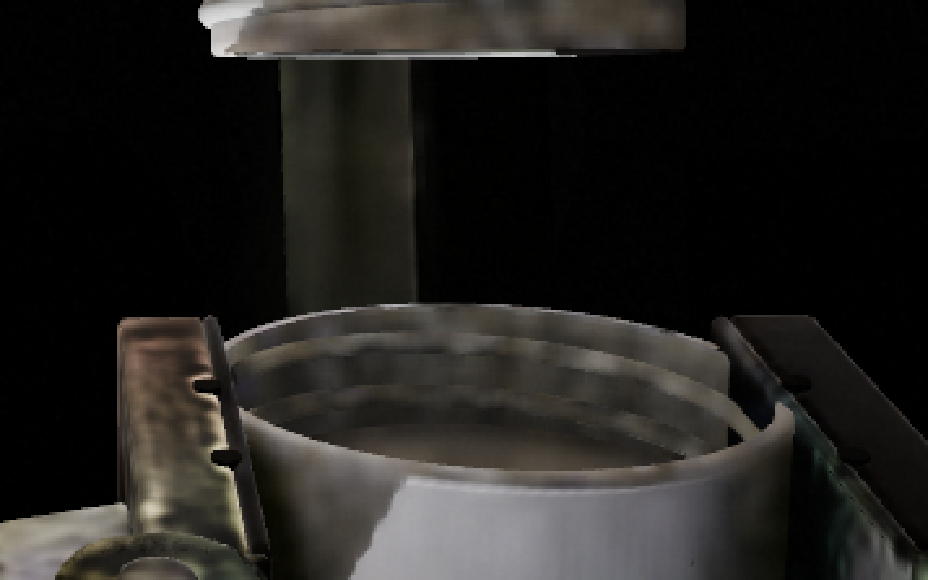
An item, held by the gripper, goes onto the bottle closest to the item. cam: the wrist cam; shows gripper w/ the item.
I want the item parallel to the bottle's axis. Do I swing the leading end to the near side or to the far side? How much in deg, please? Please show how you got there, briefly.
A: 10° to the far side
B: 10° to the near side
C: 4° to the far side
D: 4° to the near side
If it were straight, the item would be seen about 97° from end-on
It's seen about 107° from end-on
Its tail end leans 107 - 97 = 10° to the far side, so its leading end points to the near side
Final answer: A
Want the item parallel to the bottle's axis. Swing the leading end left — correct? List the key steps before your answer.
Leading end at (489, 378)
10 mm back along its center line: (486, 517)
If it were straight, that would be at (491, 524)
The difference has a component of 4.9 px left
At about 14.82 px/mm, that's 4.9 / 14.82 = 0.3 mm
Its tail end leans asin(0.3 / 10) = 2° that way, so its leading end points right
Final answer: yes
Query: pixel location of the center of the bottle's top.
(443, 53)
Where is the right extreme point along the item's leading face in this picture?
(794, 394)
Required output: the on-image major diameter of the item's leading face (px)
598
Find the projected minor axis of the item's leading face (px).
171
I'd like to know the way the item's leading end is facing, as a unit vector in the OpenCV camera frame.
[-0.01, -0.99, -0.15]
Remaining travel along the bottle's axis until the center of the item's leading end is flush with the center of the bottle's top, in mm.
22.7 mm
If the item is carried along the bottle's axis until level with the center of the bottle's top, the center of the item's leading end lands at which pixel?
(486, 49)
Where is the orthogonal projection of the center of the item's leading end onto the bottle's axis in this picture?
(447, 357)
